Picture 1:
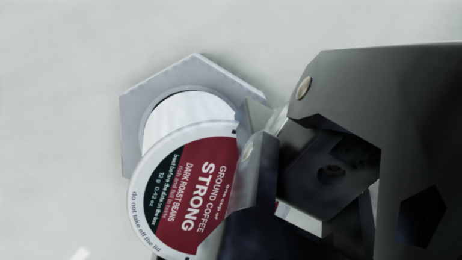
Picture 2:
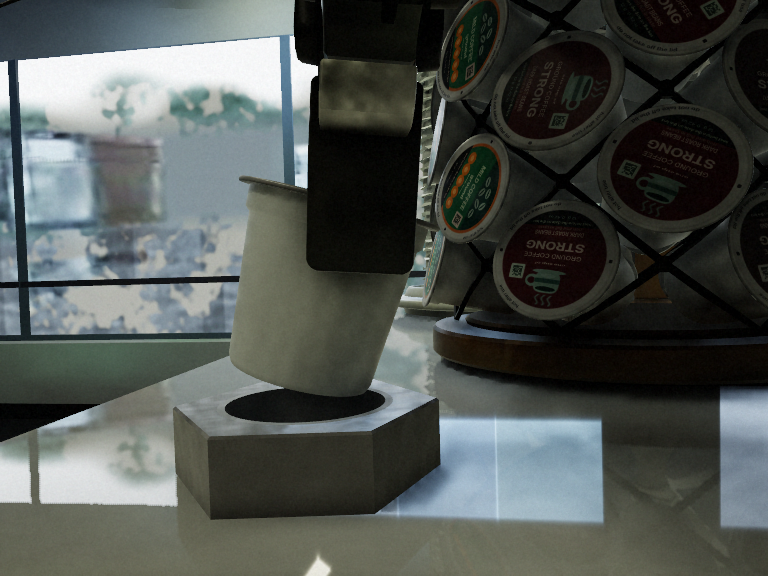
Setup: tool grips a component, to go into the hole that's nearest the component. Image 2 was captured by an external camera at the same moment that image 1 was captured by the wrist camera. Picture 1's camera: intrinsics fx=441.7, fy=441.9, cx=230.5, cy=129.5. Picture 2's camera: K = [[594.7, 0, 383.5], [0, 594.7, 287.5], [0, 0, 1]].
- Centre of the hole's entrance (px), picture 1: (192, 139)
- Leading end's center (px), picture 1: (191, 134)
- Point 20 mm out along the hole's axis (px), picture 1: (189, 154)
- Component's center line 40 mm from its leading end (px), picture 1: (211, 190)
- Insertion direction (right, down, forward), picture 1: [-0.02, -0.25, 0.97]
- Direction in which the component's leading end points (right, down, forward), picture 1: [-0.23, -0.42, 0.88]
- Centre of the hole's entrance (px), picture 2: (306, 401)
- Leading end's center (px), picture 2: (299, 373)
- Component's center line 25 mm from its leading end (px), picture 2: (322, 278)
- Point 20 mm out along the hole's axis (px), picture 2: (303, 321)
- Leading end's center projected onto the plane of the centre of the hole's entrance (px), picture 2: (300, 399)
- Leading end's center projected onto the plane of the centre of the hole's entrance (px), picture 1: (192, 130)

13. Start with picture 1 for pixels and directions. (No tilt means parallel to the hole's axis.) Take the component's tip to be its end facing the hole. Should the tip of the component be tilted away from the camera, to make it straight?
Yes

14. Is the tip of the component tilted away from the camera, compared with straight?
No

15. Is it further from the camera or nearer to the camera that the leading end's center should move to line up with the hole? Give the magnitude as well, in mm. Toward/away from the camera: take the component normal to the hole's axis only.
Further, 3.6 mm

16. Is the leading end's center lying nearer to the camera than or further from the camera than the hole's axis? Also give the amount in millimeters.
Nearer, 3.6 mm

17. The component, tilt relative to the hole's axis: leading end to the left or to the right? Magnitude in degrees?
Left, 14°
